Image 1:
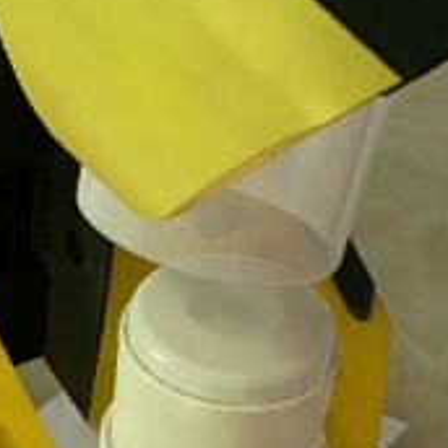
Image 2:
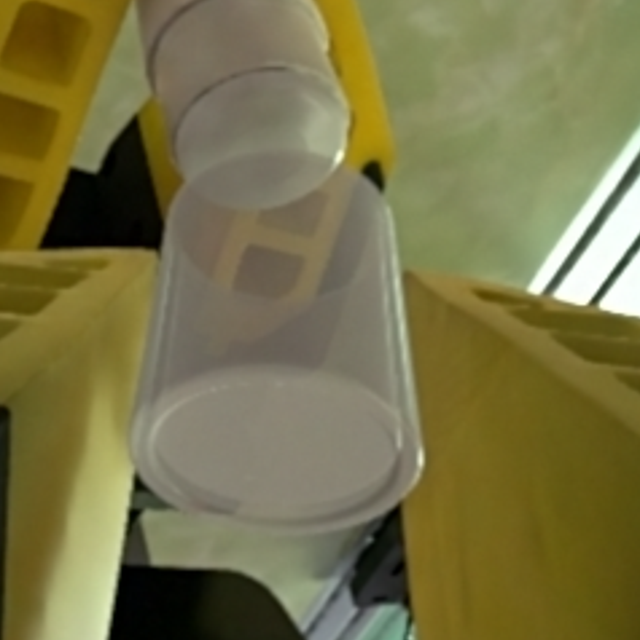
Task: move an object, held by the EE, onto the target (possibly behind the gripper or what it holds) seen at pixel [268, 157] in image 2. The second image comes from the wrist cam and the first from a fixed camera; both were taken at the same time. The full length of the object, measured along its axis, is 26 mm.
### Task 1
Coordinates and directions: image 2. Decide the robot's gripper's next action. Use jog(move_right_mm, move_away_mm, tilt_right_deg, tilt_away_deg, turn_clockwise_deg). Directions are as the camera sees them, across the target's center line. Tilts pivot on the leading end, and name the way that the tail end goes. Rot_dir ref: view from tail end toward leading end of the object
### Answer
jog(1.4, -3.4, 15, 6, 0)
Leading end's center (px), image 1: (210, 226)
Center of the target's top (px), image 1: (234, 306)
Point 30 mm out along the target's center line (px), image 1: (276, 14)
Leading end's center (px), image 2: (280, 230)
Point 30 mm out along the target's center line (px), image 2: (346, 393)
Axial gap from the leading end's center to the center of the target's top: 7.9 mm
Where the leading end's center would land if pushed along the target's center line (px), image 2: (264, 179)
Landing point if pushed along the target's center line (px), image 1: (203, 292)

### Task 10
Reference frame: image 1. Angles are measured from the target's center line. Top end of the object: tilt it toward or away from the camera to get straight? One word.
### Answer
toward

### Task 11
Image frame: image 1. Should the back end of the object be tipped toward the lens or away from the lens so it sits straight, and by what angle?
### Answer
Toward the lens, 14°
